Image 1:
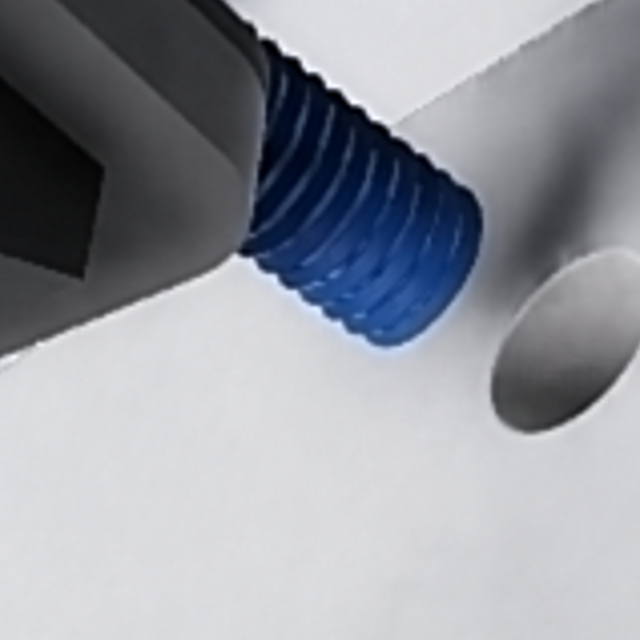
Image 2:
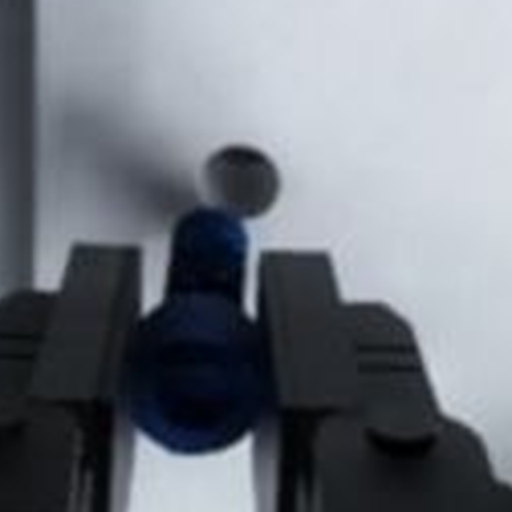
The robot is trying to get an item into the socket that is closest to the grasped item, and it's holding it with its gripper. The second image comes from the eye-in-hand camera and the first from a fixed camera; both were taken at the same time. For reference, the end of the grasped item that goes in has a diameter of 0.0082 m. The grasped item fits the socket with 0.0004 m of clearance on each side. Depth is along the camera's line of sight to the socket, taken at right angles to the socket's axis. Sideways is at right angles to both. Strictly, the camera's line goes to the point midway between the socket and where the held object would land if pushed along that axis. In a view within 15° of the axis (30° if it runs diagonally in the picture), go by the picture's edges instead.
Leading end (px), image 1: x=420, y=268
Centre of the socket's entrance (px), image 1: x=568, y=339
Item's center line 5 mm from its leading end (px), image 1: x=337, y=208
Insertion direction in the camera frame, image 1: [0.72, 0.55, 0.43]
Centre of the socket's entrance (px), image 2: x=238, y=183
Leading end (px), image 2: x=210, y=239
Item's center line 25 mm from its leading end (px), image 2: x=196, y=378
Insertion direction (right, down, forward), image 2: [0.05, -0.32, 0.95]
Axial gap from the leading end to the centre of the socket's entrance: 5.3 mm
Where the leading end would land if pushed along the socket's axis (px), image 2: x=213, y=216
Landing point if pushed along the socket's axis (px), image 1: x=500, y=331
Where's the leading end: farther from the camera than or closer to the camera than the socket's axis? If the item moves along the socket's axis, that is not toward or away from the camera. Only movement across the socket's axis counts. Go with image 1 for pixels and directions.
Farther
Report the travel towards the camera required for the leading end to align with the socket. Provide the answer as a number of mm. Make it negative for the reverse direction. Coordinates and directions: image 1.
4.7
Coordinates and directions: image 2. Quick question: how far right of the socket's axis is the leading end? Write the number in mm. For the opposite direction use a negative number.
-2.4
